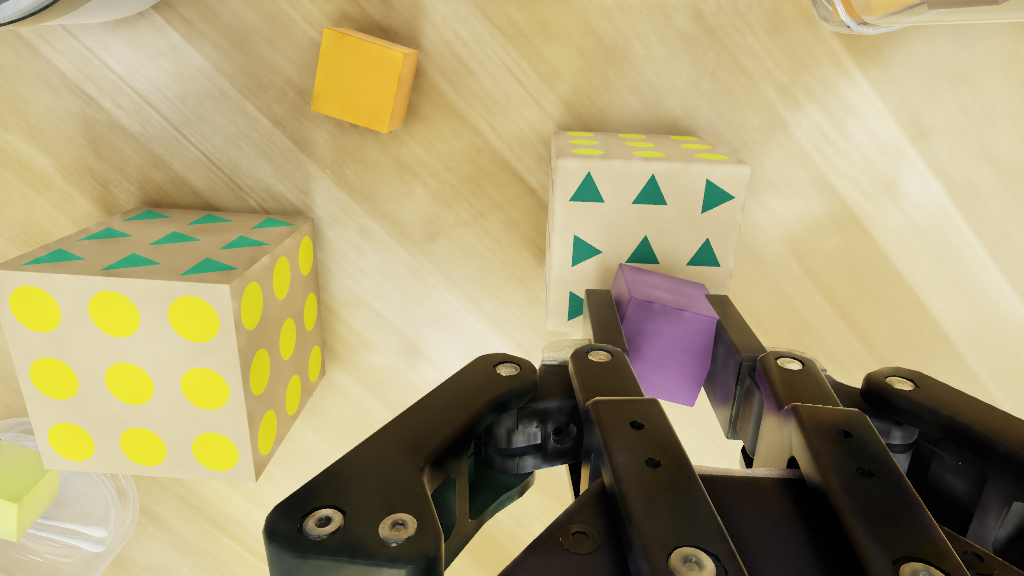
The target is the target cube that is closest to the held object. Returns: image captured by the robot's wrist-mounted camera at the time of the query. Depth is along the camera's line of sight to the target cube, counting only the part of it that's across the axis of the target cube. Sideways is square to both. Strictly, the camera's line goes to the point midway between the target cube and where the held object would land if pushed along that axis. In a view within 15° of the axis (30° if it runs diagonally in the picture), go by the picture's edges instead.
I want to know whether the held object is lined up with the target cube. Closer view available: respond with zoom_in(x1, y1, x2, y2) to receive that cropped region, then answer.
zoom_in(430, 90, 840, 500)
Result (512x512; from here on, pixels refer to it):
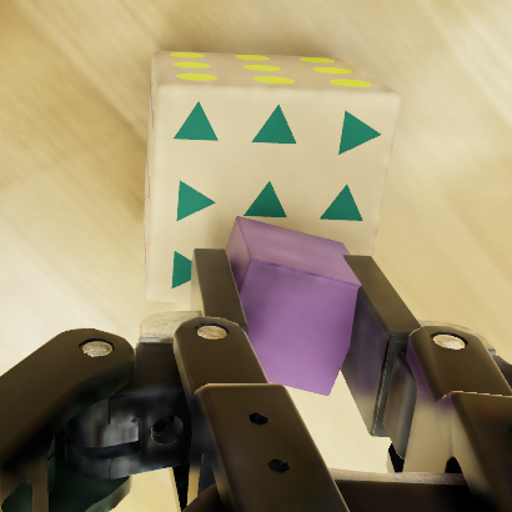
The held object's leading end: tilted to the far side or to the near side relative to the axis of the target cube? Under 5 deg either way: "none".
none
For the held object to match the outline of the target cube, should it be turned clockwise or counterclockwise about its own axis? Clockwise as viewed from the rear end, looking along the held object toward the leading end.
Counterclockwise
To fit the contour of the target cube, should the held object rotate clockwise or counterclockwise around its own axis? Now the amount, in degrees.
12.2 deg counterclockwise
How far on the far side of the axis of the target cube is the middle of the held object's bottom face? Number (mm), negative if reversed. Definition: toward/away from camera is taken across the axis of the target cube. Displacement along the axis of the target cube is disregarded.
14.5
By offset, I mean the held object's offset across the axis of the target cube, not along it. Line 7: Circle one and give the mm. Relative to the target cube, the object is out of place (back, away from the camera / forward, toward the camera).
Back, away from the camera, 14.5 mm
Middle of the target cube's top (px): x=266, y=204
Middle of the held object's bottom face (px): x=271, y=278
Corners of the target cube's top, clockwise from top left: x=158, y=84, x=404, y=93, x=364, y=313, x=145, y=302
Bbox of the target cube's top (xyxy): [145, 84, 404, 313]
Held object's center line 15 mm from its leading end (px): x=282, y=307
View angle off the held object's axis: 25.9 deg
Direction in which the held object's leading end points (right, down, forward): [0.05, -0.37, 0.93]
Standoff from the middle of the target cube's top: 7.2 mm
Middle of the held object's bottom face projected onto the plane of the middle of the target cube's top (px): x=266, y=266
